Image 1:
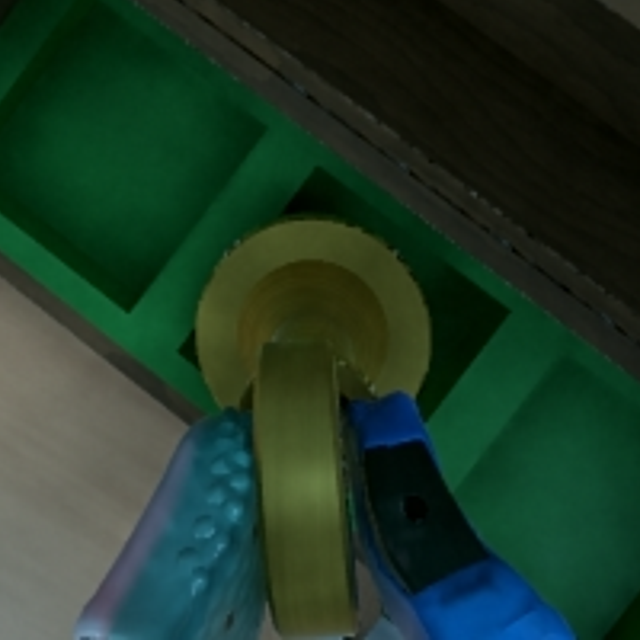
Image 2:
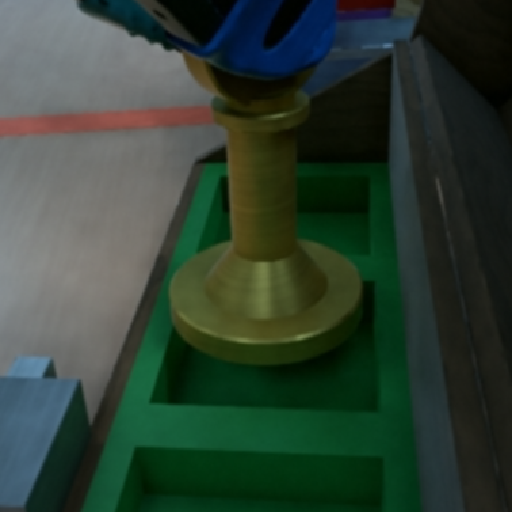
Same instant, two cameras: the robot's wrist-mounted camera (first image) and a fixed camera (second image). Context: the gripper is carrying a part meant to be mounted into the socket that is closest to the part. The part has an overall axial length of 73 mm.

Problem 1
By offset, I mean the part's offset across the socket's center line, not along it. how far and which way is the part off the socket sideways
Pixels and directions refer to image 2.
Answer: 1.0 mm left
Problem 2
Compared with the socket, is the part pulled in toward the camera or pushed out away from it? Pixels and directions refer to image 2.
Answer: Pushed out
